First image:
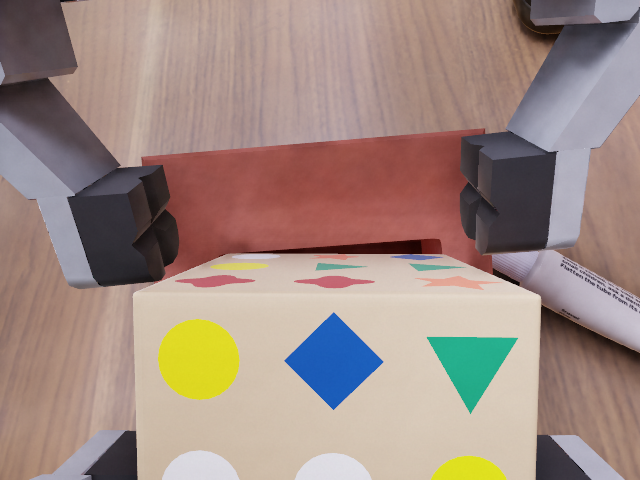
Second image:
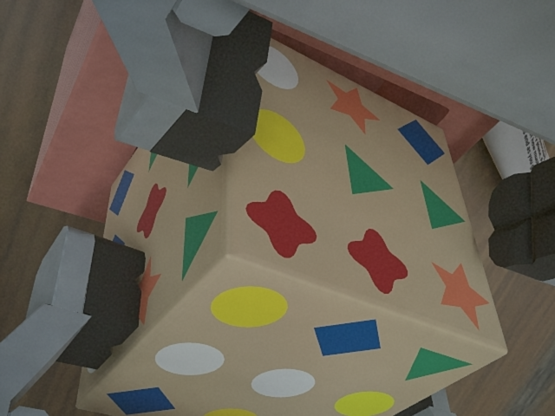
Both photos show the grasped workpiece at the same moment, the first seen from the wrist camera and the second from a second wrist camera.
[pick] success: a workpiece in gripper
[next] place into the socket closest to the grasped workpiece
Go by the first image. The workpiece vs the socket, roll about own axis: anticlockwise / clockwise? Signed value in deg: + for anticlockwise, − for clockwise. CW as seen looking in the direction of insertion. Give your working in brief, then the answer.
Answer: Across its leading end, its midline runs from (227, 360) to (444, 362)
Matched to the socket, that would run from (227, 368) to (444, 354)
So it's rolled about 4° clockwise
Answer: -4

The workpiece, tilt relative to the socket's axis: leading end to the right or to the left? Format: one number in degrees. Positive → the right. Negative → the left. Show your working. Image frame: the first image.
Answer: Leading end at (335, 361)
50 mm back along its center line: (333, 467)
If it were straight, that would be at (334, 468)
The difference has a component of 1.1 px to the left
At about 6.53 px/mm, that's 1.1 / 6.53 = 0.2 mm
Its tail end leans asin(0.2 / 50) = 0° that way
Answer: 0
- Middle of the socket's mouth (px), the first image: (336, 356)
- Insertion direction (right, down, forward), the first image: [0.03, -0.07, 1.00]
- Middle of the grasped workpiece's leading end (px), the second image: (272, 157)
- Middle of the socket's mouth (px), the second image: (275, 150)
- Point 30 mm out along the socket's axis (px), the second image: (280, 254)
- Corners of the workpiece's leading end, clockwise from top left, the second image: (229, 12), (444, 128), (301, 255), (110, 185)
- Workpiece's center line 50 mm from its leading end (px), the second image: (281, 350)
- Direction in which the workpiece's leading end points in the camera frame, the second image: [-0.04, -0.76, 0.64]
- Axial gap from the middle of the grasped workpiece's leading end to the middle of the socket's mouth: 1.9 mm
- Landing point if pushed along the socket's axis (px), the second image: (271, 151)
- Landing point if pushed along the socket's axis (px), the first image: (335, 359)
